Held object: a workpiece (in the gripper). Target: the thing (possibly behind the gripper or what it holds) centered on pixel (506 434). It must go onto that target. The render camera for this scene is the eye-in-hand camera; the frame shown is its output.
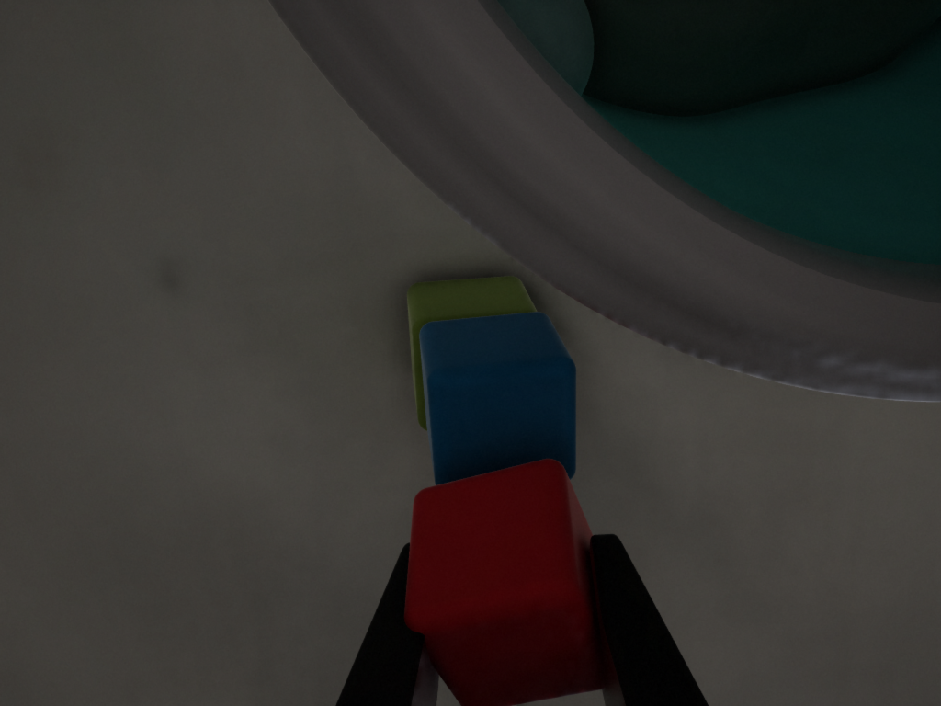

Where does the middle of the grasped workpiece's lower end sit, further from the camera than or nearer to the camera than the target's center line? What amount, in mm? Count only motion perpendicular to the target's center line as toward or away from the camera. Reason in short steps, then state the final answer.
Leading end at (509, 518), target at (506, 434)
Gap along the axis ≈ 14.0 mm
Pushed straight on, it lands at (496, 472)
Its miss has a component of 34.2 px further from the camera
Scale that way ≈ 4.74 px/mm
Offset = 34.2 / 4.74 = 7.2 mm
So: Further, 7.2 mm
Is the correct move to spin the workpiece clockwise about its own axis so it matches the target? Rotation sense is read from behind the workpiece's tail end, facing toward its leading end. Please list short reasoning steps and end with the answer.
Across its leading end, its midline runs from (440, 534) to (580, 502)
Matched to the target, that would run from (435, 519) to (582, 517)
So it's rolled about 18° anticlockwise
So: Yes
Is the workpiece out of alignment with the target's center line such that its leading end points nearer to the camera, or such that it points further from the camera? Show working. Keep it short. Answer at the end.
If it were straight, the workpiece would be seen about 37° from end-on
It's seen about 50° from end-on
Its tail end leans 50 - 37 = 13° further from the camera, so its leading end points nearer to the camera
So: Nearer
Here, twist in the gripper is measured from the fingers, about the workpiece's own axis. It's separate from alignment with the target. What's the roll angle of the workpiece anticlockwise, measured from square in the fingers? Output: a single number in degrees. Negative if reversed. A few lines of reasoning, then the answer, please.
Across its leading end, its midline runs from (440, 534) to (580, 502)
Square in the fingers, that would run from (436, 521) to (582, 515)
So it's rolled about 15° anticlockwise
So: 15
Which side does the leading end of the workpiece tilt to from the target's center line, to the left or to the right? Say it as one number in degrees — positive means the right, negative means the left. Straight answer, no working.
10
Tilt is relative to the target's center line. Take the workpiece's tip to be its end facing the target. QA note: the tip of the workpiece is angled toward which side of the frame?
Right
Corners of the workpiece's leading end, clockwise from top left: (411, 485), (558, 449), (600, 549), (466, 578)
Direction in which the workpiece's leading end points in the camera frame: [0.01, -0.62, 0.78]
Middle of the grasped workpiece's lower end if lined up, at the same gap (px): (519, 477)
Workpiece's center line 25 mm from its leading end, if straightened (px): (537, 625)
